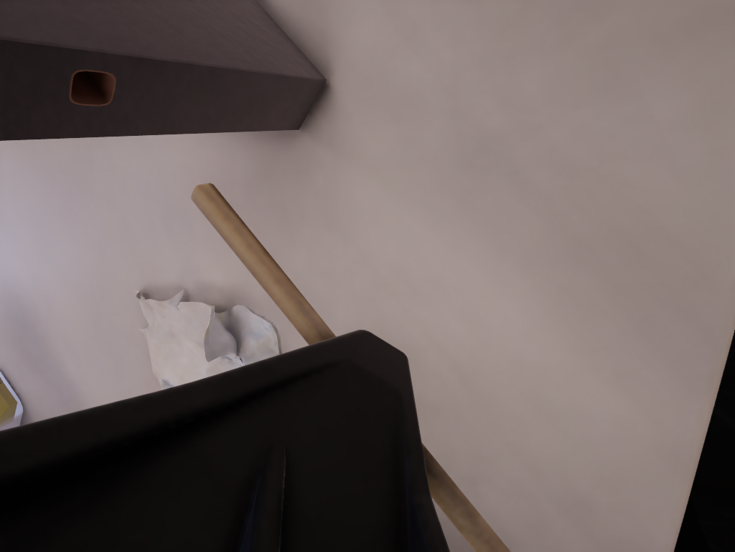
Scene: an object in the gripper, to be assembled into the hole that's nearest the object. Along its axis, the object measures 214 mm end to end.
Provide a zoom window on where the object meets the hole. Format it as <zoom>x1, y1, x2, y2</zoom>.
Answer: <zoom>0, 50, 360, 410</zoom>
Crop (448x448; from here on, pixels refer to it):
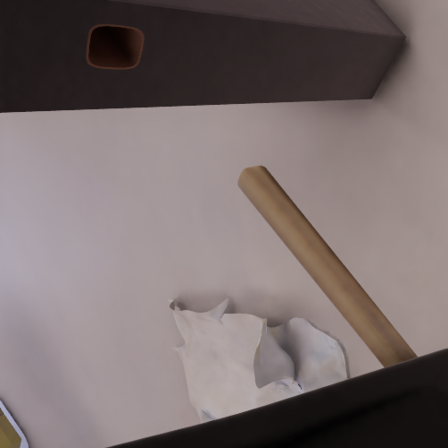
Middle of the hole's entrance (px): (115, 47)
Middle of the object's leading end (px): (250, 174)
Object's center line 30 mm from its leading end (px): (370, 323)
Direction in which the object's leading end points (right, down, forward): [-0.64, -0.77, 0.07]
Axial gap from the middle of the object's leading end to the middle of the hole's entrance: 30.9 mm
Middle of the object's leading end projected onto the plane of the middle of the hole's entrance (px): (138, 34)
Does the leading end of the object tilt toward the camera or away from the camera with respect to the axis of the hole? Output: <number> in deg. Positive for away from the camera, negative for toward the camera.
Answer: -2
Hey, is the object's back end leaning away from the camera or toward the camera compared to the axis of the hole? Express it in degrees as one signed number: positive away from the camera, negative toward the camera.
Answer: 2
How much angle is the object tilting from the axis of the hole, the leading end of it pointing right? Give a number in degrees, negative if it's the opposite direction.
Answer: 0
